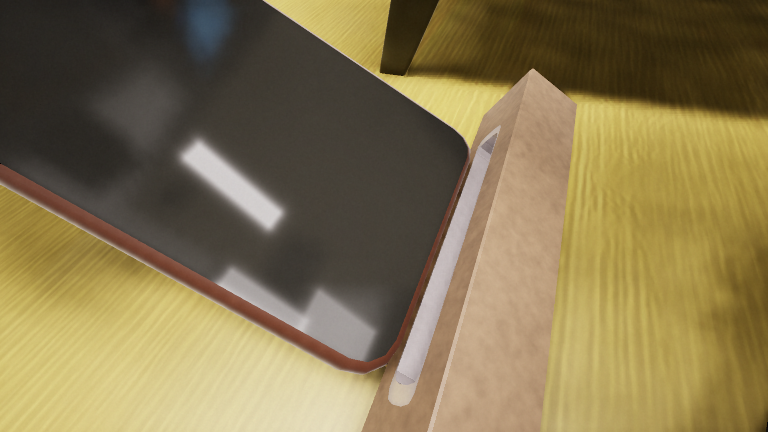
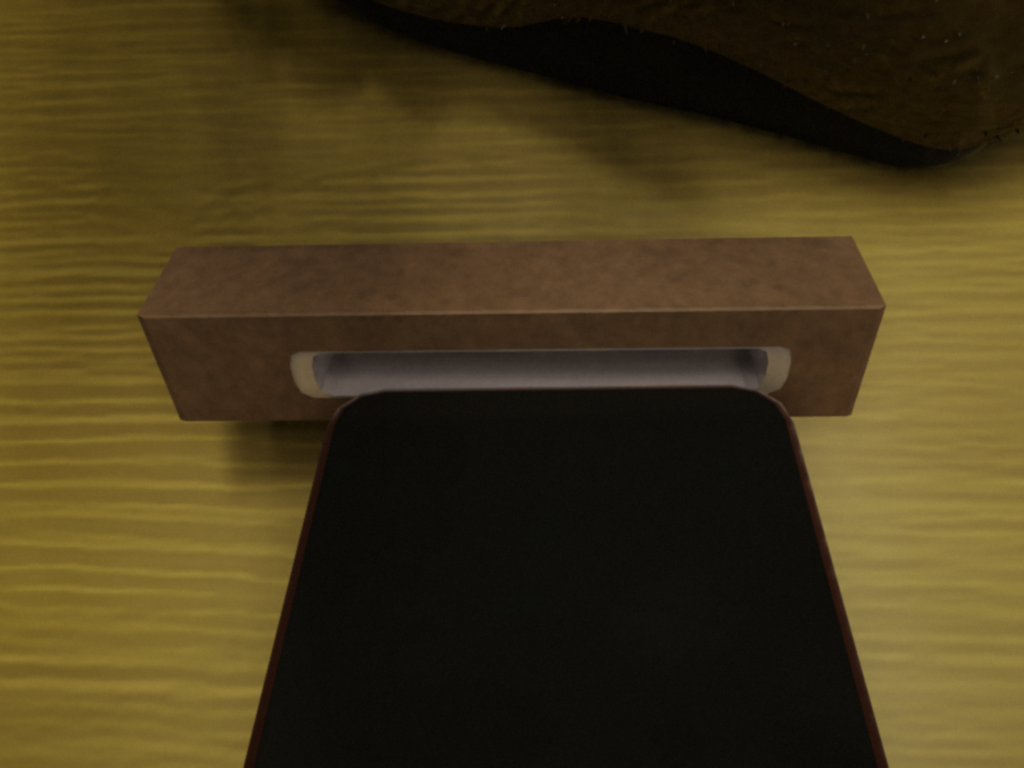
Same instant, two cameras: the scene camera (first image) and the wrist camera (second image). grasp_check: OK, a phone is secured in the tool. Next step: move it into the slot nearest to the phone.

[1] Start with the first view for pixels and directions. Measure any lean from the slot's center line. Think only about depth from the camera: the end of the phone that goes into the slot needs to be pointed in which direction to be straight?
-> Away from the camera

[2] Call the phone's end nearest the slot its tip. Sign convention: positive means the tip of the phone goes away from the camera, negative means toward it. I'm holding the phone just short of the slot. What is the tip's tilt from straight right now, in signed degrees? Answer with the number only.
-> -2.8

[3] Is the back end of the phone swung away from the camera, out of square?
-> Yes

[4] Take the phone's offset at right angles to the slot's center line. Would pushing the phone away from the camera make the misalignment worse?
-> Yes

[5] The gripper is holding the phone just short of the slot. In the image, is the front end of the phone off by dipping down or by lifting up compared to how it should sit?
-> up

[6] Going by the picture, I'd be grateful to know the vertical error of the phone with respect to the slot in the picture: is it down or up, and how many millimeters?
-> Down, 4.7 mm
